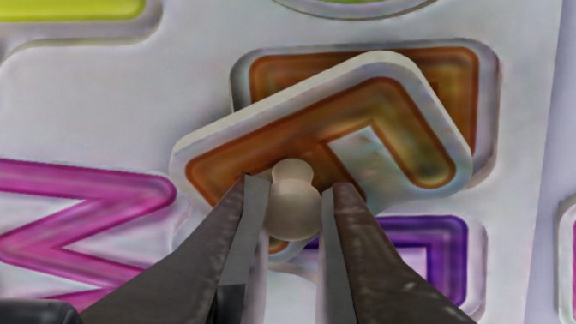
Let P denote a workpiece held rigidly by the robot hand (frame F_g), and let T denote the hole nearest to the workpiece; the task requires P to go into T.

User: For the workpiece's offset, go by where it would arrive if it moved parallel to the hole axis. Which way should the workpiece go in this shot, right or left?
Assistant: It should go right.
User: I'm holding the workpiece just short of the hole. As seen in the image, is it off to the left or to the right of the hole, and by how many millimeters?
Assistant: To the left, 7.7 mm
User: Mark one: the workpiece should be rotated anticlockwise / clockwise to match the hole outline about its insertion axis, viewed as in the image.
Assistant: clockwise
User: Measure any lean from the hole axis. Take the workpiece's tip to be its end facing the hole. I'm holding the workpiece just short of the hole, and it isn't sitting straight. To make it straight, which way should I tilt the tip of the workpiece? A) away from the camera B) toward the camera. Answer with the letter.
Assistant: A
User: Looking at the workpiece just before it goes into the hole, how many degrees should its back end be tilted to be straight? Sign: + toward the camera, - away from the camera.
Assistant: +6°
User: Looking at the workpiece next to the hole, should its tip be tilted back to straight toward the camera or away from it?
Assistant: Its tip should be tilted back away from the camera.
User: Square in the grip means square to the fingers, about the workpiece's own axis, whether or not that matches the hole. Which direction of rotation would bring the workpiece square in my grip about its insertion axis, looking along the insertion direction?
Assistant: Clockwise
